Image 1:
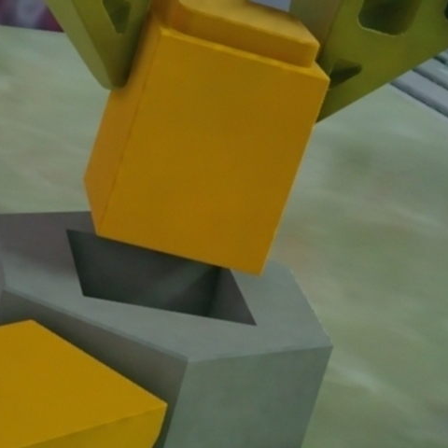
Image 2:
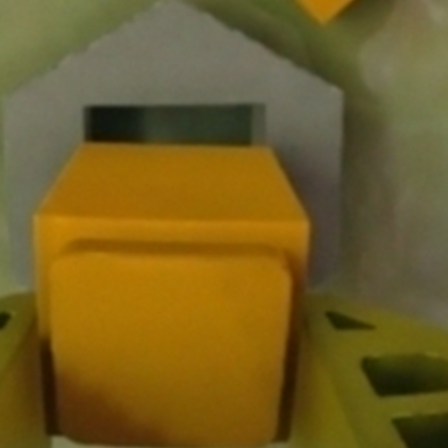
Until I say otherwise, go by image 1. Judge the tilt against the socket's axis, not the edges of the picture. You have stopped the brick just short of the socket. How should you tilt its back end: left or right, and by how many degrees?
Left, 3.1°

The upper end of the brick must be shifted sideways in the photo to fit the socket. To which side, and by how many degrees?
Left, 3.1°

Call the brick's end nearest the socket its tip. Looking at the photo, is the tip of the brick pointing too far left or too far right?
It's pointing too far left.

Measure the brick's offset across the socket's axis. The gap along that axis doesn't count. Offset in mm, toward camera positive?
-5.0 mm

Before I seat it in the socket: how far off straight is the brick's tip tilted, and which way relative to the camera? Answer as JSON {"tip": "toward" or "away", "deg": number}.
{"tip": "toward", "deg": 1.7}

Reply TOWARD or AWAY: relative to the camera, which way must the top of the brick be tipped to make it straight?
TOWARD

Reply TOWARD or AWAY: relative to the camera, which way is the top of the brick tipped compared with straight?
AWAY
